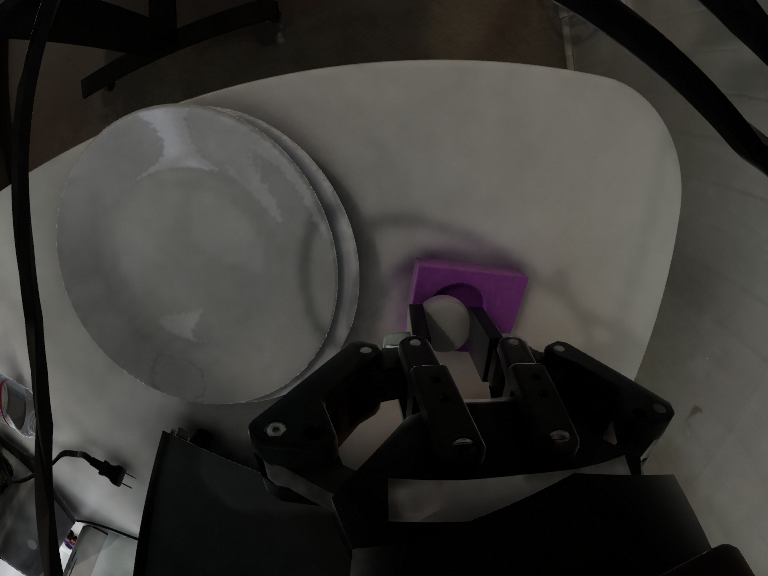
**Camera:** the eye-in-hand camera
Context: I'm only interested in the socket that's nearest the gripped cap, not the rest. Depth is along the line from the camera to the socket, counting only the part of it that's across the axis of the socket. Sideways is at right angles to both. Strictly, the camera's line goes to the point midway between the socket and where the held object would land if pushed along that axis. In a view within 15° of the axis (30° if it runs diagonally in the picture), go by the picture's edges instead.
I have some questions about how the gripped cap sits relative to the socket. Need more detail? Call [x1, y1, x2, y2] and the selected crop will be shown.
[350, 230, 530, 410]
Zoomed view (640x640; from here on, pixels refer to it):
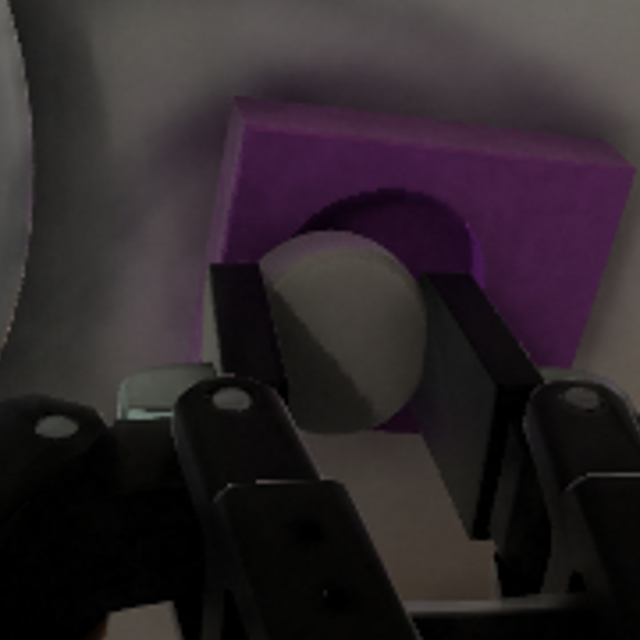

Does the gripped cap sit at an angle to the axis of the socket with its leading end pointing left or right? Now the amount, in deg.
8 degrees left

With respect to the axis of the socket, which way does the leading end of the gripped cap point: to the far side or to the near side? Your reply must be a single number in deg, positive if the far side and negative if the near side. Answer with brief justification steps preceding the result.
If it were straight, the gripped cap would be seen about 34° from end-on
It's seen about 19° from end-on
Its tail end leans 34 - 19 = 15° to the near side, so its leading end points to the far side
Final answer: +15

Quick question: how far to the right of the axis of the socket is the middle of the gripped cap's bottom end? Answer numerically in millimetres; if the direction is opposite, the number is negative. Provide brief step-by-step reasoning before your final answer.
Leading end at [325, 327], socket at [377, 292]
Gap along the axis ≈ 4.7 mm
Pushed straight in, it lands at [319, 311]
Its miss has a component of 60.6 px left
Scale that way ≈ 6.67 px/mm
Offset = 60.6 / 6.67 = 9.1 mm
Final answer: -9.1

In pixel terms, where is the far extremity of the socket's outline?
[412, 375]

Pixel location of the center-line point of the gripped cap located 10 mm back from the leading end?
[342, 344]

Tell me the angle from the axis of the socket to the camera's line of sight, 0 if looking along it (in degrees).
33
